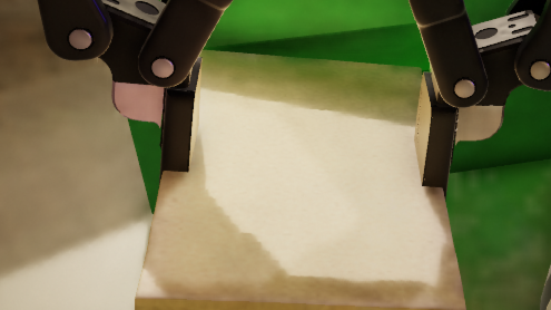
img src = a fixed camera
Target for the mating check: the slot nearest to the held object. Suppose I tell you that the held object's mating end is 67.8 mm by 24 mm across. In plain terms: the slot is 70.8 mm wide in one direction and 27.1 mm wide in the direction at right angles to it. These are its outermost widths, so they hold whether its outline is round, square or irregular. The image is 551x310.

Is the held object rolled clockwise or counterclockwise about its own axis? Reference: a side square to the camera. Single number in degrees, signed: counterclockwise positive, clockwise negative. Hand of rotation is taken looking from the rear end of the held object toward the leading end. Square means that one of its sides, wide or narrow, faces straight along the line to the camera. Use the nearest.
-4
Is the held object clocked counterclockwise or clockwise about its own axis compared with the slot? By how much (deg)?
12° clockwise
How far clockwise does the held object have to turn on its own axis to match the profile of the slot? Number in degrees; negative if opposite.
-12
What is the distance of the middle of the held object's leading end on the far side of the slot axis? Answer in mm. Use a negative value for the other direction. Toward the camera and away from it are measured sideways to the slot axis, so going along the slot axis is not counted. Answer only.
-0.1
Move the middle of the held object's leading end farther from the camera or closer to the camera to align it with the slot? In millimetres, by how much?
0.1 mm farther
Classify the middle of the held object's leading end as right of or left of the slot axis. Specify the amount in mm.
4.5 mm left
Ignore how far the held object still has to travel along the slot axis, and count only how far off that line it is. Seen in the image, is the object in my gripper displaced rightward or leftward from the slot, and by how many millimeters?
Leftward, 4.5 mm
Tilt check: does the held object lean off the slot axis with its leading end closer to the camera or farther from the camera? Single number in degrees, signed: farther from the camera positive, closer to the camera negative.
+8
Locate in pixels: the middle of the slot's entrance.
[318, 70]
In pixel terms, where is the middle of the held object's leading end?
[305, 91]
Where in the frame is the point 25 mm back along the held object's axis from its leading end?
[304, 135]
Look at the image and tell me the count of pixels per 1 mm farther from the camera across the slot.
2.6
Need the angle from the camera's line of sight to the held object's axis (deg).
29
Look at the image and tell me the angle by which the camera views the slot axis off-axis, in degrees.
37
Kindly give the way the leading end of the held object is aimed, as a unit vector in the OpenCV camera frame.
[-0.12, -0.41, 0.91]
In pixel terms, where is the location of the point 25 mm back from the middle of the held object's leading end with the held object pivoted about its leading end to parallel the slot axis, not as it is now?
[308, 145]
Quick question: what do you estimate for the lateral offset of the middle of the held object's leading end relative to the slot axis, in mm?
4.5
